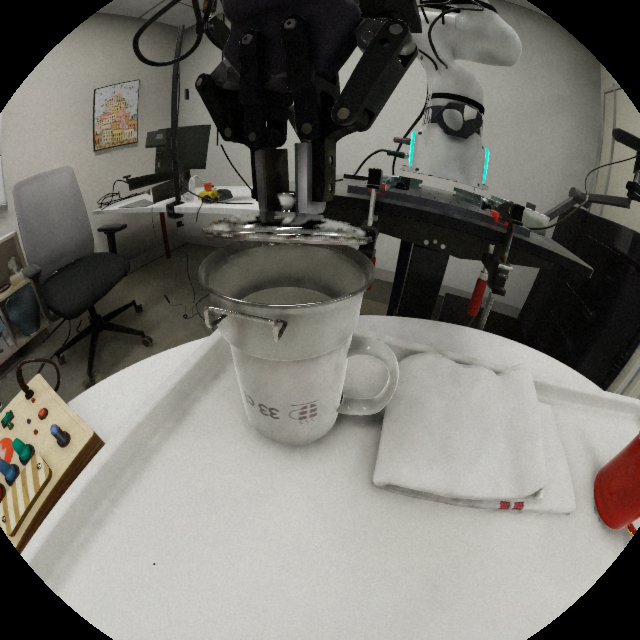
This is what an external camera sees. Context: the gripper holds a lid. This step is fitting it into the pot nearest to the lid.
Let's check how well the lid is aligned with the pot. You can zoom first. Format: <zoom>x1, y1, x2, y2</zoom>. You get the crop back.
<zoom>120, 50, 420, 350</zoom>
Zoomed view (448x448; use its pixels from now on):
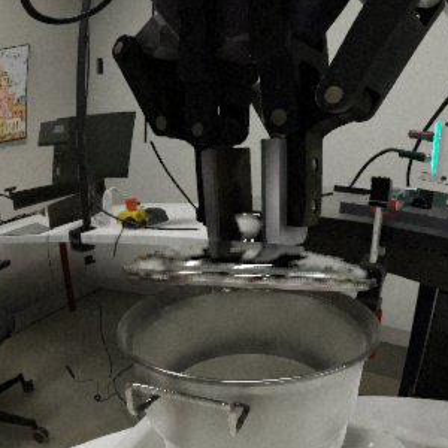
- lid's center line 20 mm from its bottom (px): (251, 223)
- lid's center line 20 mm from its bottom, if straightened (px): (248, 224)

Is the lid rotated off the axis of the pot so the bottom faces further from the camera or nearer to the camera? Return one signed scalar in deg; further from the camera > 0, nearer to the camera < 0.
-13.1

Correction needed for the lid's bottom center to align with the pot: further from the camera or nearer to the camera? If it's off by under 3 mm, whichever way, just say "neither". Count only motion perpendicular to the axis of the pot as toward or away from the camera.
neither
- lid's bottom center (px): (247, 277)

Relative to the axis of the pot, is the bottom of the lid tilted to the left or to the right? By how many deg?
left, 3.0 degrees

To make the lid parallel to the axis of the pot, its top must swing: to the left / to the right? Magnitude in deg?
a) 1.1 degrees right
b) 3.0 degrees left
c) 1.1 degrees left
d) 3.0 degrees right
b
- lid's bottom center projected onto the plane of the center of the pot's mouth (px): (246, 313)
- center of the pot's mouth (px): (249, 313)
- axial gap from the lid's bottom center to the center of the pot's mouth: 14.3 mm
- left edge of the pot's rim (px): (126, 316)
